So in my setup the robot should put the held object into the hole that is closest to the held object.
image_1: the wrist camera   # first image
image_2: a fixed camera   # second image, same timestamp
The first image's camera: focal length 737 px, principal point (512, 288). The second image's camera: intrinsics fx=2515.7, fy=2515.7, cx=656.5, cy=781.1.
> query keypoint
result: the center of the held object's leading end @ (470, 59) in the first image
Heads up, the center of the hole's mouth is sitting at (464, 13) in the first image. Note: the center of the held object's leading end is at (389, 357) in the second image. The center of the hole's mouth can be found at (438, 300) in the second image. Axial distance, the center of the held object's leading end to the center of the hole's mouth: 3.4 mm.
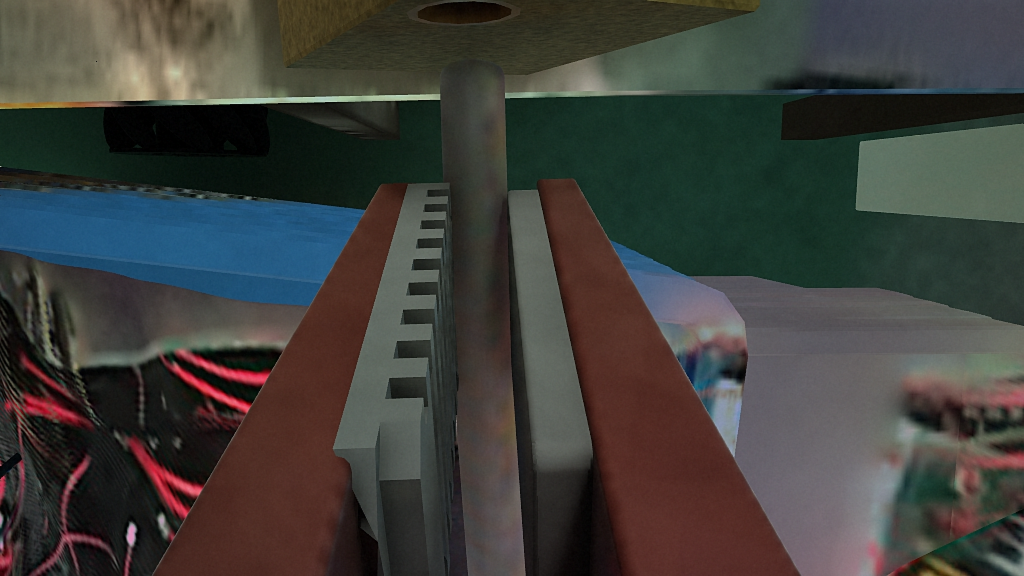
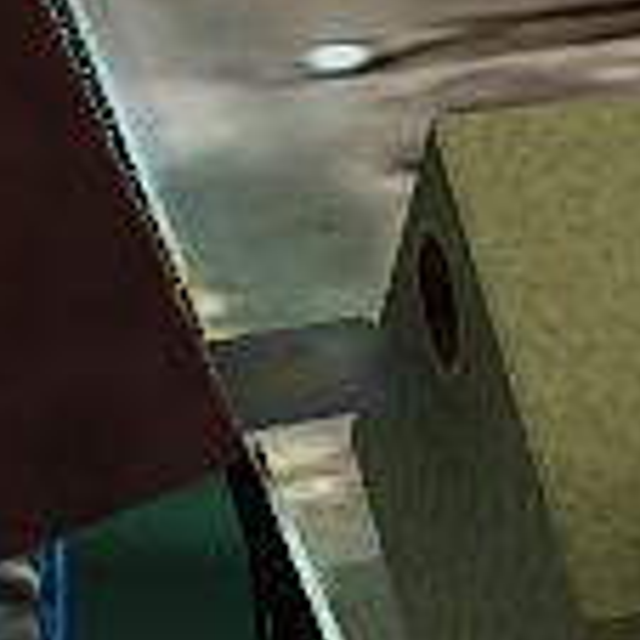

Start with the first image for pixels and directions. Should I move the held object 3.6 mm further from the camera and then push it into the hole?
Not yet. That move goes the wrong way. Swing the held object's rear end 5.0° nearer to the camera, pivoting on its leading end. Shift the held object 3.6 mm nearer to the camera. Then slide it straight in.
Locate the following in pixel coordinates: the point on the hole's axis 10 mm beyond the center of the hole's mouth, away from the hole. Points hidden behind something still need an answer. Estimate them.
(471, 125)
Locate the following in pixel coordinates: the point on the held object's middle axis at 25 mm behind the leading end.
(484, 309)
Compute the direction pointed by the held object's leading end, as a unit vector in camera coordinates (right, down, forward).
[-0.05, -0.97, -0.23]
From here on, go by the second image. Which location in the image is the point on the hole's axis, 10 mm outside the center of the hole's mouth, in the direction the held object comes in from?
(291, 319)
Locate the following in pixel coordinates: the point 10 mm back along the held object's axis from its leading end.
(243, 388)
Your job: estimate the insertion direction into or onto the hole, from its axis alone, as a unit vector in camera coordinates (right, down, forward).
[0.93, -0.18, 0.32]
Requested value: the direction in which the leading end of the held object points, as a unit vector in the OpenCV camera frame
[0.94, -0.24, 0.25]
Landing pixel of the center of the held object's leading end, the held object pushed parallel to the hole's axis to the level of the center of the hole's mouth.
(439, 350)
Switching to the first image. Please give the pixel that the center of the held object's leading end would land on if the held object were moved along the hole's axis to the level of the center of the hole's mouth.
(468, 21)
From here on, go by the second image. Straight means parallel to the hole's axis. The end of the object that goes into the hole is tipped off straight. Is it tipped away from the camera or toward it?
toward
